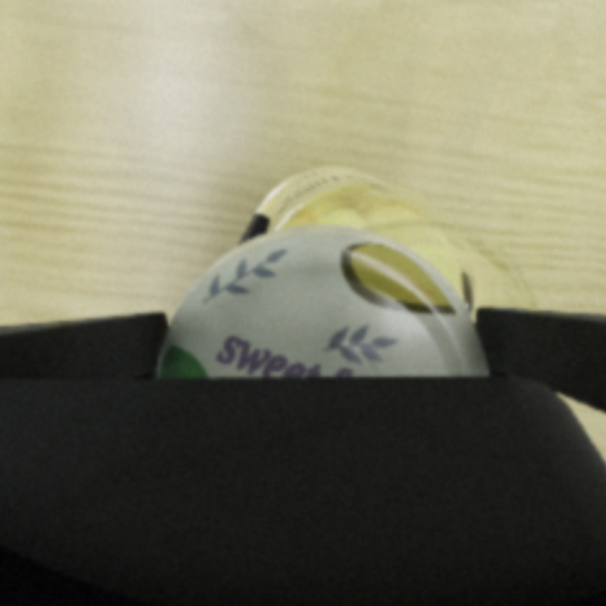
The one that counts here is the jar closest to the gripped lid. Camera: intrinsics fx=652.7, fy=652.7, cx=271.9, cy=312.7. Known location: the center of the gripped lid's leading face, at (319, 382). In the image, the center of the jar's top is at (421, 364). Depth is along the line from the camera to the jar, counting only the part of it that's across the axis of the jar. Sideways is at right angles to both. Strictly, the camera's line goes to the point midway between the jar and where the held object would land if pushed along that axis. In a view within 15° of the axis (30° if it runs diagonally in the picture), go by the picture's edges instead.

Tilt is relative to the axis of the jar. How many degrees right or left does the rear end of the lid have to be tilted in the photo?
8° right.
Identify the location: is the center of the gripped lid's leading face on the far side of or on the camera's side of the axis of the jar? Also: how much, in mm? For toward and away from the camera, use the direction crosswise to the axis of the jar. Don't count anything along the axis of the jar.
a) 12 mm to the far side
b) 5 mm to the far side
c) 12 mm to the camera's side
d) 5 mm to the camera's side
c
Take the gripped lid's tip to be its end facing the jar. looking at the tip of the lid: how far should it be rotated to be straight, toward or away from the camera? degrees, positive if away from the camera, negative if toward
-6°
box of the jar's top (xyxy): [288, 232, 550, 481]
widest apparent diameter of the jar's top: 268 px
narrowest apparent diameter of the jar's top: 235 px
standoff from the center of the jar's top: 8 mm
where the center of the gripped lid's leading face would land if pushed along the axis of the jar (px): (313, 365)
